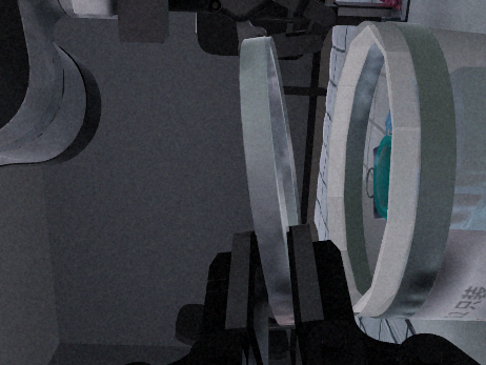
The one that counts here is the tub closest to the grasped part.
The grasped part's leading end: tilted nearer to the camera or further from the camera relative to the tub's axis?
nearer
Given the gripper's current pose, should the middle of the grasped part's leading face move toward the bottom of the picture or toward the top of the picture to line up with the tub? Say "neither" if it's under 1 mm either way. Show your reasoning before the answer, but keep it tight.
Leading end at (291, 180), tub at (352, 168)
Gap along the axis ≈ 19.9 mm
Pushed straight on, it lands at (345, 182)
Its miss has a component of 14.7 px toward the bottom of the picture
Scale that way ≈ 2.81 px/mm
Offset = 14.7 / 2.81 = 5.2 mm
Final answer: up
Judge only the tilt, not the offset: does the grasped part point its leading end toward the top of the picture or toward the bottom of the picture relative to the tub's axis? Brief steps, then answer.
Leading end at (291, 180)
10 mm back along its center line: (264, 184)
If it were straight, that would be at (264, 179)
The difference has a component of 4.5 px toward the bottom of the picture
At about 2.74 px/mm, that's 4.5 / 2.74 = 1.6 mm
Its rear end leans asin(1.6 / 10) = 9° that way, so its leading end points toward the top of the picture
Final answer: up
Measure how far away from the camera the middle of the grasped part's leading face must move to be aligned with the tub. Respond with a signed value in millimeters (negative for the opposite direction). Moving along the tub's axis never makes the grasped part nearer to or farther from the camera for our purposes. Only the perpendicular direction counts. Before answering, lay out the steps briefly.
Leading end at (291, 180), tub at (352, 168)
Gap along the axis ≈ 19.9 mm
Pushed straight on, it lands at (345, 182)
Its miss has a component of 5.8 px further from the camera
Scale that way ≈ 0.6 px/mm
Offset = 5.8 / 0.6 = 9.7 mm
Final answer: -9.7
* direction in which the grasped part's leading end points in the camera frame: [0.98, -0.12, -0.13]
